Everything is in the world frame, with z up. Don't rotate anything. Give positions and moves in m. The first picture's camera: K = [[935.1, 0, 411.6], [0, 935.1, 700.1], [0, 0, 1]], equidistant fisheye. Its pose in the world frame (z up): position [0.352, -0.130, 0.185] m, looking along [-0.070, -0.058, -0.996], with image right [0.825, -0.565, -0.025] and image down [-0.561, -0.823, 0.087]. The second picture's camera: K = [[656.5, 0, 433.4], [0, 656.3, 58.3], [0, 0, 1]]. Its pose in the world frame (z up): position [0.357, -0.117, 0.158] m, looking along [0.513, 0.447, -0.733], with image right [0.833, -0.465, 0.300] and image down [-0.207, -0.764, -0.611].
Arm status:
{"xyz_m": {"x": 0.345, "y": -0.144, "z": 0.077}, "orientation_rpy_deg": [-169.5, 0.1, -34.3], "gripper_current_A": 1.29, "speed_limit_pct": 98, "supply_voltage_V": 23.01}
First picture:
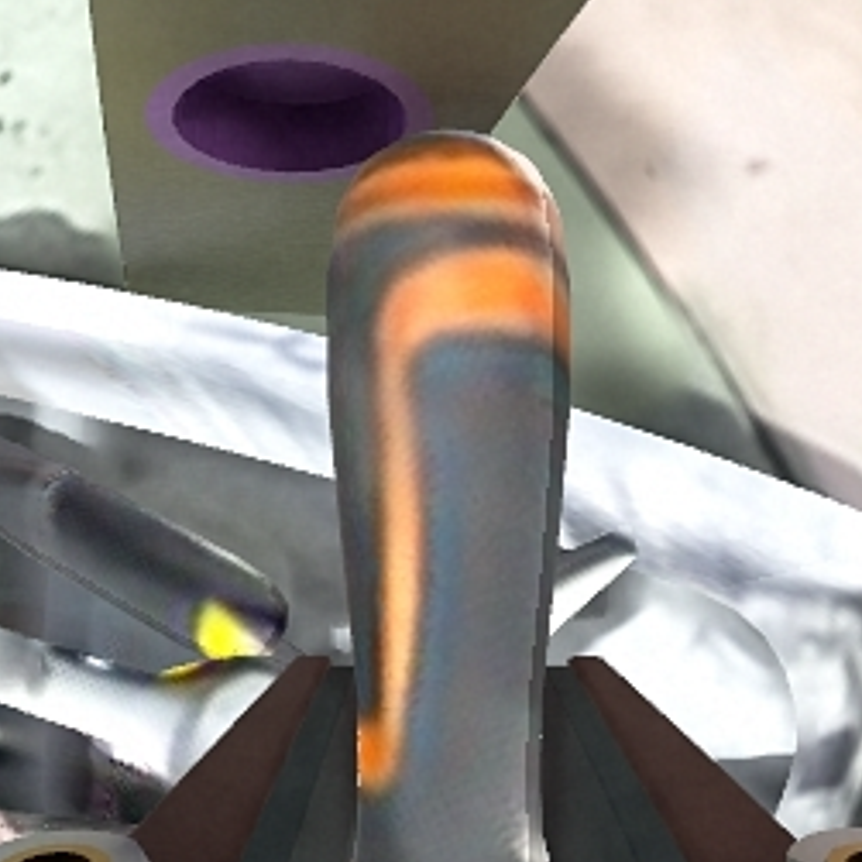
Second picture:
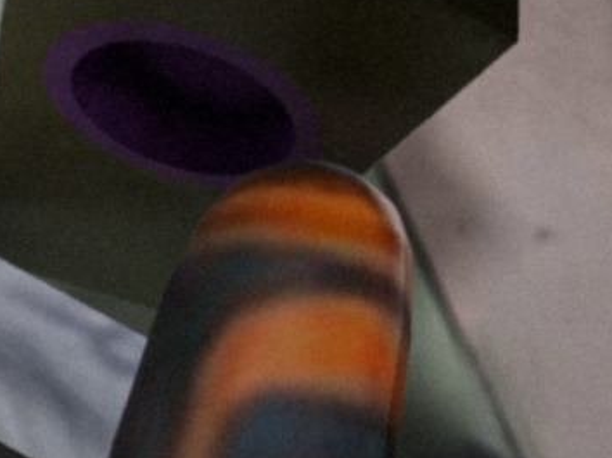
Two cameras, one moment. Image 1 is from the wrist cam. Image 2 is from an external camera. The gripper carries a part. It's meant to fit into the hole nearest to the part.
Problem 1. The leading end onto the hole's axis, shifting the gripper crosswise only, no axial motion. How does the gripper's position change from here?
{"x": -0.016, "y": 0.011, "z": -0.001}

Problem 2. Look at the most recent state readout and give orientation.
[-169.5, 0.1, -34.3]
